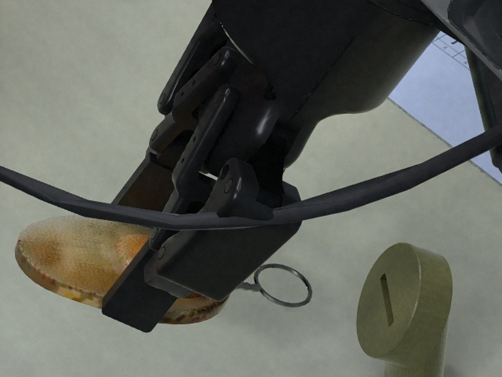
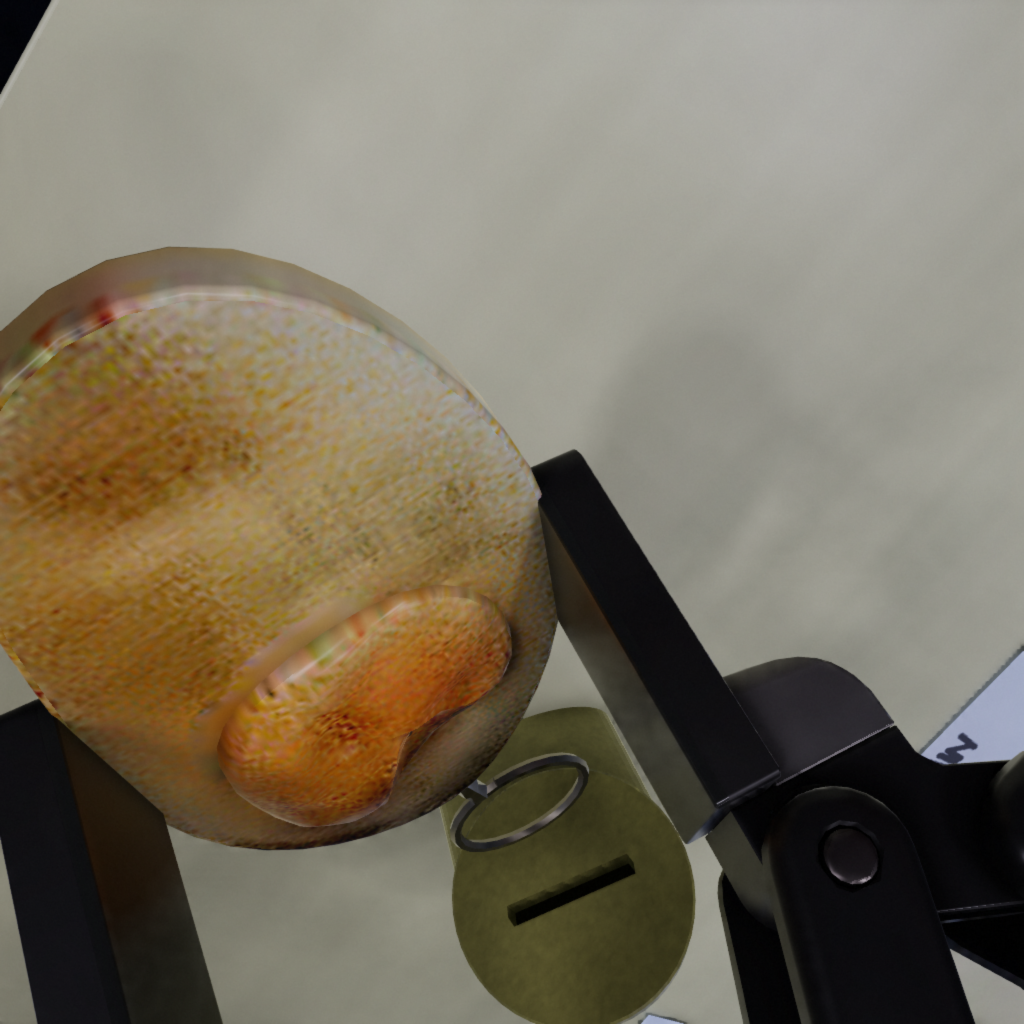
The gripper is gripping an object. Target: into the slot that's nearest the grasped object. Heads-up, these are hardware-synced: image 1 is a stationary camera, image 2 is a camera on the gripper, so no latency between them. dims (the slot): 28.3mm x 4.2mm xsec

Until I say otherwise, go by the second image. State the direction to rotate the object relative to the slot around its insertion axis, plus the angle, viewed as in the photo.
clockwise, 6°

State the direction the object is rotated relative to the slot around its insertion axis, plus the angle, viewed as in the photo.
counterclockwise, 6°

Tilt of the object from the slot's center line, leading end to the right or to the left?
Right

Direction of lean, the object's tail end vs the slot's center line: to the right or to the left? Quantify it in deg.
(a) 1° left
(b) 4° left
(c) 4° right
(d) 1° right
b

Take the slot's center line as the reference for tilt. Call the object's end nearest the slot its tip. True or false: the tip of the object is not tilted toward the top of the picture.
True

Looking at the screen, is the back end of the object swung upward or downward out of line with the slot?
upward

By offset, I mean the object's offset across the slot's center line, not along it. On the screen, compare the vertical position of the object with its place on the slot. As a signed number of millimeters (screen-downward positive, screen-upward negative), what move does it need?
+5.9 mm

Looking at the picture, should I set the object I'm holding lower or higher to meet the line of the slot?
lower
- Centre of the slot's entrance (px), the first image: (387, 299)
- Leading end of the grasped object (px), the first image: (312, 290)
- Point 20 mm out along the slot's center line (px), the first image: (346, 286)
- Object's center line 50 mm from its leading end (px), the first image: (198, 270)
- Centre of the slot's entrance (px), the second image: (571, 889)
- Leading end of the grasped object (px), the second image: (535, 828)
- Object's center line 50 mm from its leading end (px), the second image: (466, 707)
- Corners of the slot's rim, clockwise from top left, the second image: (504, 907), (629, 852), (637, 872), (511, 927)
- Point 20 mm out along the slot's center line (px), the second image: (561, 874)
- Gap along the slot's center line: 32.9 mm
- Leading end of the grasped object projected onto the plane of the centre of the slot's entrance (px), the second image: (554, 859)
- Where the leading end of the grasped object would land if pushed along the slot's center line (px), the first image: (379, 310)
